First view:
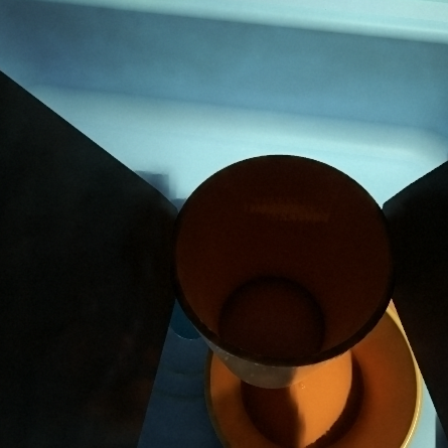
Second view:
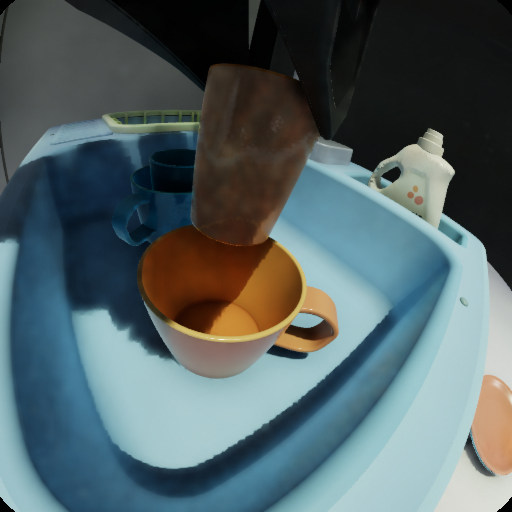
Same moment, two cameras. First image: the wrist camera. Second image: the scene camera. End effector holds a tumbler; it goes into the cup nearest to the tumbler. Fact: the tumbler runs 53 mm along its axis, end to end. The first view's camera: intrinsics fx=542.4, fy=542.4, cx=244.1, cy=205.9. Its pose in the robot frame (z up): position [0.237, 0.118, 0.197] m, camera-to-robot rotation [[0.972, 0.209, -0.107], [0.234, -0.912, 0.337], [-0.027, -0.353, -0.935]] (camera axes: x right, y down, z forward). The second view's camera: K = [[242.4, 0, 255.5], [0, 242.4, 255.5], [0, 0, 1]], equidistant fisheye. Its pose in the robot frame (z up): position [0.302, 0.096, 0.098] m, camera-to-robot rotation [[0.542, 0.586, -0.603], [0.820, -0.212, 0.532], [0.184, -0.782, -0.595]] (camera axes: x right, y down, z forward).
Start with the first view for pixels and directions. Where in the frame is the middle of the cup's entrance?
(312, 377)

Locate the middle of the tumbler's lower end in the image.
(271, 329)

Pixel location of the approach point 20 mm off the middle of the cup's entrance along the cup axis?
(320, 372)

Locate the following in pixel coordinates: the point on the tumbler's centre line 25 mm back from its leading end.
(275, 299)

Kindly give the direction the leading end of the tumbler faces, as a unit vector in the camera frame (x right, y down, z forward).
[0.00, 0.47, 0.88]

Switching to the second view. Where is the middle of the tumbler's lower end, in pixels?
(230, 225)

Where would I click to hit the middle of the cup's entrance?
(223, 266)

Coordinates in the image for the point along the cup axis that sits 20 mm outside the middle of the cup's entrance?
(231, 214)

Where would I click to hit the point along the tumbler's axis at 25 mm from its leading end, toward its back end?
(248, 161)

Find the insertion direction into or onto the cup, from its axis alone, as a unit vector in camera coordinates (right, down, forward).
[-0.18, 0.78, 0.60]

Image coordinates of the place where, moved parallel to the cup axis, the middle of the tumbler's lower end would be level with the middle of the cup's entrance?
(227, 240)

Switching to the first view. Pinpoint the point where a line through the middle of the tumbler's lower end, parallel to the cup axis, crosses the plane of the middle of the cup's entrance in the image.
(270, 333)

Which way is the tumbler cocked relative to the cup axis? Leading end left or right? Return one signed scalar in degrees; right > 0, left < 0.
-1.3

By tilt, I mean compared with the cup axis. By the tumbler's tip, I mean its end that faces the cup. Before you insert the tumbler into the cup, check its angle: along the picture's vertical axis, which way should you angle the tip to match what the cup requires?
Up

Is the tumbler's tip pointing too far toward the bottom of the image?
Yes

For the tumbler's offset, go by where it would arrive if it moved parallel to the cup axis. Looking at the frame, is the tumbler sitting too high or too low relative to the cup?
Too high

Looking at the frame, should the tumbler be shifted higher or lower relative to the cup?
Lower

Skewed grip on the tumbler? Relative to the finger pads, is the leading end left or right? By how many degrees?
Left, 2.0 deg
